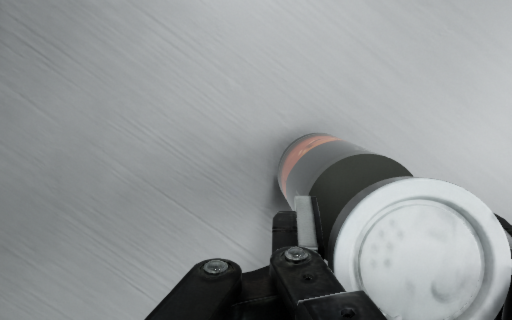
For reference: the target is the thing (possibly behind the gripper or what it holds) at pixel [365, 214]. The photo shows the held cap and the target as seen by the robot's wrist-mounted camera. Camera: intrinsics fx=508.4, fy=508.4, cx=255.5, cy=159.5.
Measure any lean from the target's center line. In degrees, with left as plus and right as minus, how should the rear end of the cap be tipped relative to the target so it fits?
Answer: -5°
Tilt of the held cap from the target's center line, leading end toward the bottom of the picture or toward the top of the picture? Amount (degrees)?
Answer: down, 8°
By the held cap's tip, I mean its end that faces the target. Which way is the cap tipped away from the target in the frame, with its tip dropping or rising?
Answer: dropping
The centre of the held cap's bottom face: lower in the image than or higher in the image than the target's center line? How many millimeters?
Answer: lower, 0.5 mm
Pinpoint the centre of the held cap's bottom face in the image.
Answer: [407, 256]
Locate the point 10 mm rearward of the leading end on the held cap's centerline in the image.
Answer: [418, 264]
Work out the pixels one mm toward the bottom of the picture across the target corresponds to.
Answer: 3.0
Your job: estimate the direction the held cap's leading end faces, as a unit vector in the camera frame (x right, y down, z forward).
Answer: [0.03, -0.01, 1.00]
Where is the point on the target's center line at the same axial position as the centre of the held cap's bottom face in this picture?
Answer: [407, 254]
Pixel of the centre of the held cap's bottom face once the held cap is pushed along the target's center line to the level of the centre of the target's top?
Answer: [364, 215]
